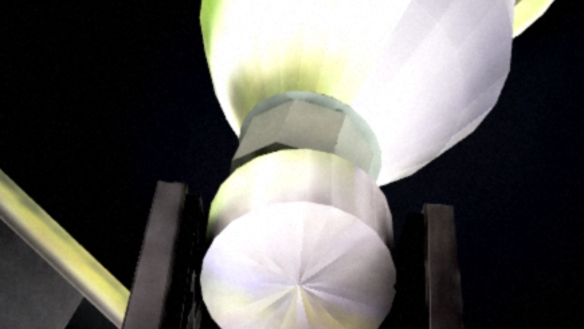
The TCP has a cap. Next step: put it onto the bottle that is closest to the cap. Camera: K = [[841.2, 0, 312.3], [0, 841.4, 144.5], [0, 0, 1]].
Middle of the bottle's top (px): x=290, y=200
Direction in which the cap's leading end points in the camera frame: [0.00, -0.47, 0.88]
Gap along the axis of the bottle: 5.2 mm
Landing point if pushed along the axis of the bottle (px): x=307, y=200

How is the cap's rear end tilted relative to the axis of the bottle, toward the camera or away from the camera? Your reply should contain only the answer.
Toward

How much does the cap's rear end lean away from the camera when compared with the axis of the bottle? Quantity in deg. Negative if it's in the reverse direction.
-12

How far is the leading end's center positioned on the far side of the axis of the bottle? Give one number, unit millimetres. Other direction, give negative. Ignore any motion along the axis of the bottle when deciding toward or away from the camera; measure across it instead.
-1.3

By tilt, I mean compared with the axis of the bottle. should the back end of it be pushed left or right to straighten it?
left

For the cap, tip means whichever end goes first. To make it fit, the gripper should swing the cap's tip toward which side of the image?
Right

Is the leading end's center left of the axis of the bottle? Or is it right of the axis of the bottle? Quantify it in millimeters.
Right, 2.6 mm

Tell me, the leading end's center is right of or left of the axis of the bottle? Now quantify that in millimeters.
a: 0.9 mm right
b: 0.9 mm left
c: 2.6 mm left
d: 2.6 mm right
d
